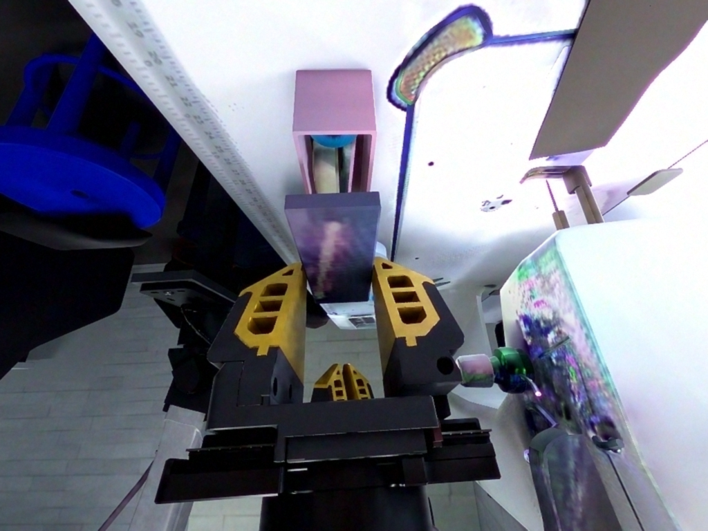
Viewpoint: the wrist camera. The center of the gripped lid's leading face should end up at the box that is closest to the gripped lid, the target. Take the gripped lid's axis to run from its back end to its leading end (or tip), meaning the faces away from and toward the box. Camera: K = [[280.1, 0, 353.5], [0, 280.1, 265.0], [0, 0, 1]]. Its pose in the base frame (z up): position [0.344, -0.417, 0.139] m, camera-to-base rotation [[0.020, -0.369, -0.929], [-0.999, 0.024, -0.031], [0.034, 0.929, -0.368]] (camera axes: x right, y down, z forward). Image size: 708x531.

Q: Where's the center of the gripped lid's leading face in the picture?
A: (338, 256)

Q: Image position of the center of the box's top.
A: (338, 201)

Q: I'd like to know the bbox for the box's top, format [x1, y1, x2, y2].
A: [292, 131, 376, 240]

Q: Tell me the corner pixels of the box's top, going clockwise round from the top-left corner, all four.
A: (292, 131), (376, 131), (363, 239), (316, 240)

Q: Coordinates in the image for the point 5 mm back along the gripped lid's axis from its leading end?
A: (338, 265)

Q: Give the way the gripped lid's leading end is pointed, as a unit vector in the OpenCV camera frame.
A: [-0.05, -0.88, 0.48]

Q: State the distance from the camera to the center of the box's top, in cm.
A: 15.6 cm

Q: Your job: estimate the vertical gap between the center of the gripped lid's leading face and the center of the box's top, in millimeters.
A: 28.3 mm

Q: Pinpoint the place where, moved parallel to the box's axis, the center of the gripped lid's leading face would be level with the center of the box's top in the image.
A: (337, 211)

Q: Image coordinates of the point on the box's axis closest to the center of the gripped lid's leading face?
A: (338, 248)

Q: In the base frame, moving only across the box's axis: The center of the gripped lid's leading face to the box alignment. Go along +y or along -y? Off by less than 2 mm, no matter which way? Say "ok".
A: ok

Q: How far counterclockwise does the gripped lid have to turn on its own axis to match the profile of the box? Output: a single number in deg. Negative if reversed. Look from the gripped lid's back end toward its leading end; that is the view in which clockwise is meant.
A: -0.8

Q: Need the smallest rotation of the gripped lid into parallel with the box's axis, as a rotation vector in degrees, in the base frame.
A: [-1, -7, 0]

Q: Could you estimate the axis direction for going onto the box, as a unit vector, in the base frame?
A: [0.00, 0.00, -1.00]

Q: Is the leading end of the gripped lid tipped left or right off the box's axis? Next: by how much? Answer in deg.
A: left, 0.7 deg

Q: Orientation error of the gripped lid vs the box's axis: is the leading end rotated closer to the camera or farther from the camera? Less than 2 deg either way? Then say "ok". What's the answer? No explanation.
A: farther

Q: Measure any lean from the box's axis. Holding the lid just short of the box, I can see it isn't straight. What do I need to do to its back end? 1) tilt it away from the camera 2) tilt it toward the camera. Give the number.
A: 1

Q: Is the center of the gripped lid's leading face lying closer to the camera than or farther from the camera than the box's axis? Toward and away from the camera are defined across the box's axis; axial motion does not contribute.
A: farther

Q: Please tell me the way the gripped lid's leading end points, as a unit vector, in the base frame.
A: [-0.12, 0.02, -0.99]
